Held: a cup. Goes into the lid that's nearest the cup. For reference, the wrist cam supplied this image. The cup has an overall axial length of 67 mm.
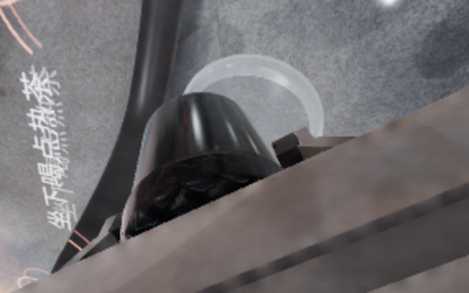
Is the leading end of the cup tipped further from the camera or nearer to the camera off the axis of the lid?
further

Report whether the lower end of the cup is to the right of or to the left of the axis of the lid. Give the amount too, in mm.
left, 21.1 mm

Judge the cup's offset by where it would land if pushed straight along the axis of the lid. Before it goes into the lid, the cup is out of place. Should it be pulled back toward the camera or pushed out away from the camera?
Pulled back

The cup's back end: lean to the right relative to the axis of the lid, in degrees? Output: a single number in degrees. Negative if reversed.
+18

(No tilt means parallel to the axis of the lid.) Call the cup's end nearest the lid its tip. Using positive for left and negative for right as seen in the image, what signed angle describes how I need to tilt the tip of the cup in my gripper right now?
-18°
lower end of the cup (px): (198, 138)
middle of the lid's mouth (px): (246, 132)
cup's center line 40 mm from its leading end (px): (208, 195)
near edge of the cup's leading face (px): (209, 90)
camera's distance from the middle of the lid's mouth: 19.7 cm
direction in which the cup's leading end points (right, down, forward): [-0.08, -0.55, 0.83]
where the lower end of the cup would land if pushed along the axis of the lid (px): (202, 128)
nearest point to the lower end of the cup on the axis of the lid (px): (244, 143)
